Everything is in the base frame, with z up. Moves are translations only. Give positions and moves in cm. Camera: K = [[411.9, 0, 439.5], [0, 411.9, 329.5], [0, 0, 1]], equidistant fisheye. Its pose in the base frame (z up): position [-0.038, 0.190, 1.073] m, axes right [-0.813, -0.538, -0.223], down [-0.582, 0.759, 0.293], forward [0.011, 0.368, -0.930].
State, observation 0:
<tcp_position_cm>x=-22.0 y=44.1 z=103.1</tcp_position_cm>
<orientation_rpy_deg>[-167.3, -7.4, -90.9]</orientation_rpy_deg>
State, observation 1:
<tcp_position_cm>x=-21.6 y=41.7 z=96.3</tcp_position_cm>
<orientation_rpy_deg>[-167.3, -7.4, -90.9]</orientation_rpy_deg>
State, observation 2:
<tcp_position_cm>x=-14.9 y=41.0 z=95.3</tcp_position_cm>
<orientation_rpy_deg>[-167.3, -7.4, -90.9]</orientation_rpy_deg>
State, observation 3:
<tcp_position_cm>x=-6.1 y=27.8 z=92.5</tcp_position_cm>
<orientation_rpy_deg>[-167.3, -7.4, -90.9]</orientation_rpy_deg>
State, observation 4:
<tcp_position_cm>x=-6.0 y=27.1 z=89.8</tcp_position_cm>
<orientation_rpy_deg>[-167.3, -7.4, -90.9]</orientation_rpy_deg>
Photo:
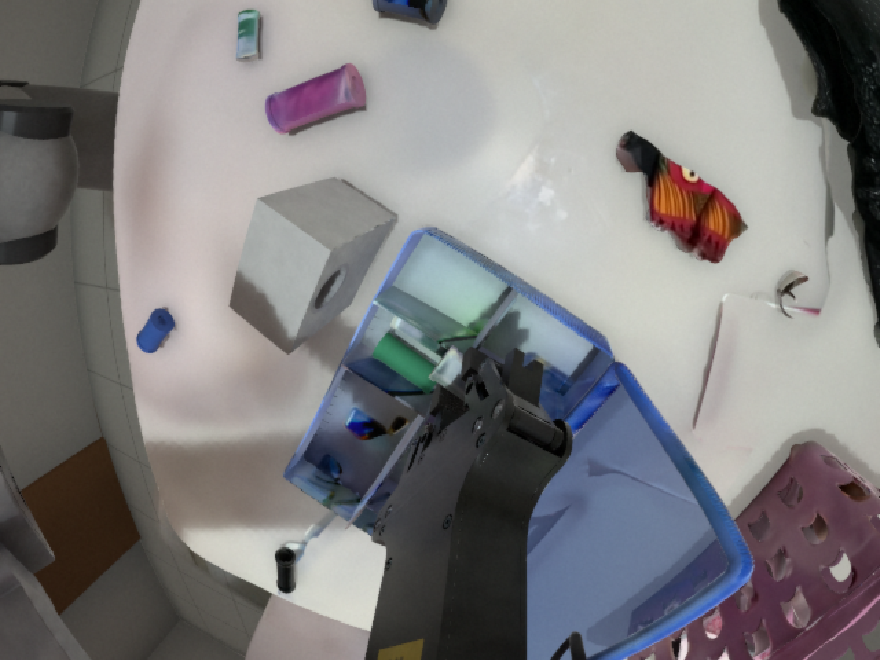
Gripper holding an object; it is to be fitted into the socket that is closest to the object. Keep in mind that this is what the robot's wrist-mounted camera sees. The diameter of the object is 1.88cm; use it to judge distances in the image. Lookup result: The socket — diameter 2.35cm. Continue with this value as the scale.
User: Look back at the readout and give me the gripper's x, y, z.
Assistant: x=-6.0 y=27.1 z=89.8
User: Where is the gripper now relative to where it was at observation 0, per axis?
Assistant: x=16.0 y=-17.0 z=-13.3
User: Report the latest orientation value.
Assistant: [-167.3, -7.4, -90.9]
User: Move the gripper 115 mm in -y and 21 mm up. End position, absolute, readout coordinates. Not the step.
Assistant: x=-6.0 y=15.6 z=91.9
